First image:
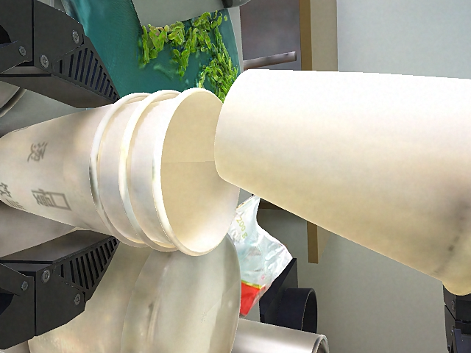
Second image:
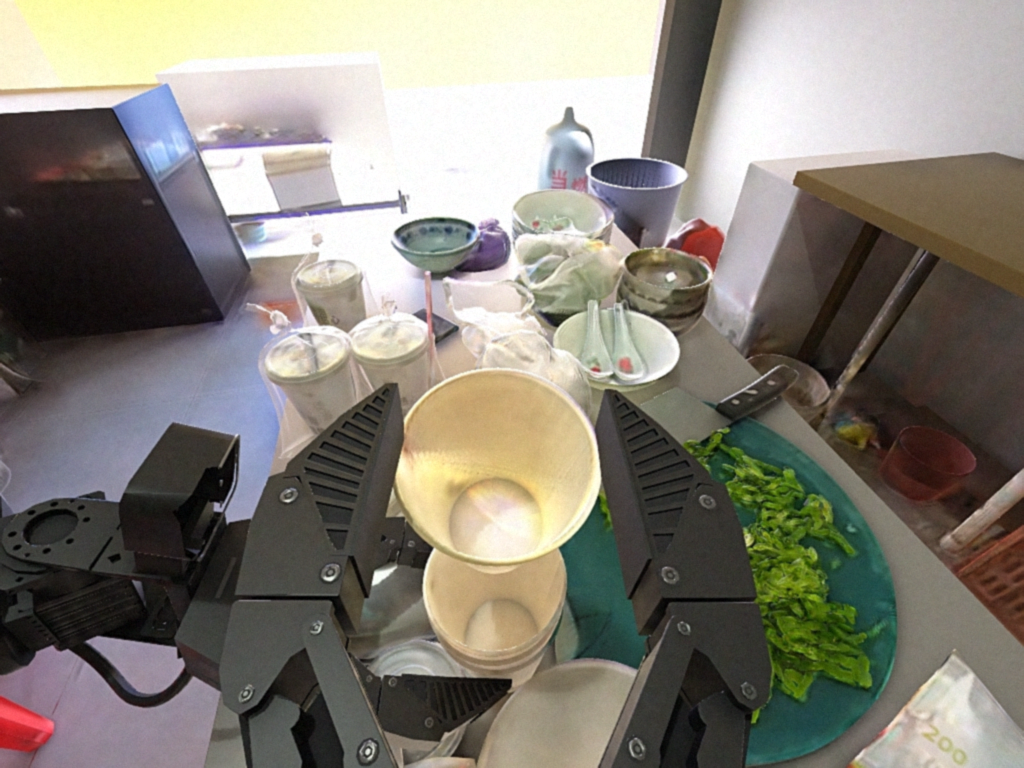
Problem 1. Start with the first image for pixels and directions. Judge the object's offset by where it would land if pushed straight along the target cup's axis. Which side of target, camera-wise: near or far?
Far.
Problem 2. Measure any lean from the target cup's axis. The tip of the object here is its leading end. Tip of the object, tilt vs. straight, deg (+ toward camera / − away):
2°
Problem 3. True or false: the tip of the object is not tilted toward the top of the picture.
False
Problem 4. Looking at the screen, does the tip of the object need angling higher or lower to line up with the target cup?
Lower
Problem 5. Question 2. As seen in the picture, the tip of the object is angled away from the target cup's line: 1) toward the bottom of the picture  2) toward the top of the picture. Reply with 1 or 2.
2
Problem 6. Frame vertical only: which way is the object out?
Toward the top
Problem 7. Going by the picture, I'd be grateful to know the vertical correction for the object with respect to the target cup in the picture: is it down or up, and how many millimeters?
Down, 21 mm
